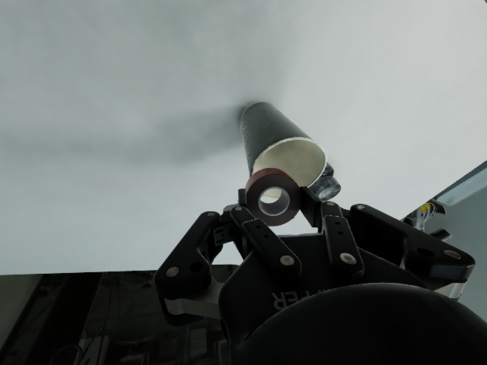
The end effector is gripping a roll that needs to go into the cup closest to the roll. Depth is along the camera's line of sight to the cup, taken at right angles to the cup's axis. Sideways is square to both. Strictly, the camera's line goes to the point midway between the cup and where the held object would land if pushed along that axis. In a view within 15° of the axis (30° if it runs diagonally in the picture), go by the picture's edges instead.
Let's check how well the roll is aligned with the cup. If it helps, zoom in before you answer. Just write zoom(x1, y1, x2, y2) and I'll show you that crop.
zoom(170, 80, 360, 270)
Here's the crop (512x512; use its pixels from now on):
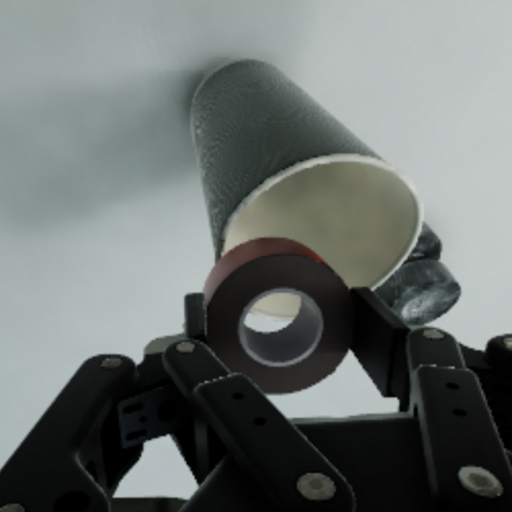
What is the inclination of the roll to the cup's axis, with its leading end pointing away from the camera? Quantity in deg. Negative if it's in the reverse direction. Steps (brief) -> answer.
If it were straight, the roll would be seen about 50° from end-on
It's seen about 23° from end-on
Its tail end leans 50 - 23 = 27° towards the camera, so its leading end points away from the camera
Answer: 27
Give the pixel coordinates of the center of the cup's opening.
[319, 248]
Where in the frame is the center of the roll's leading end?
[268, 302]
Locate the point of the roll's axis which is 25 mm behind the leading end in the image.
[281, 328]
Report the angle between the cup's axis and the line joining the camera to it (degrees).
47°
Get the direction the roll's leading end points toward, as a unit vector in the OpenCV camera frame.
[-0.03, -0.30, 0.95]
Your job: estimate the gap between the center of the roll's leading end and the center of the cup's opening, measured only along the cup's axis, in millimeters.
18.0 mm
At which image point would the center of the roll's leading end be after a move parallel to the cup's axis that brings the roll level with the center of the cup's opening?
[256, 272]
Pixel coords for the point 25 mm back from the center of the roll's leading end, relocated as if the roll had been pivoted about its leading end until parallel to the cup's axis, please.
[289, 352]
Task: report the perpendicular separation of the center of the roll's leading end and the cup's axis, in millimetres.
27.6 mm
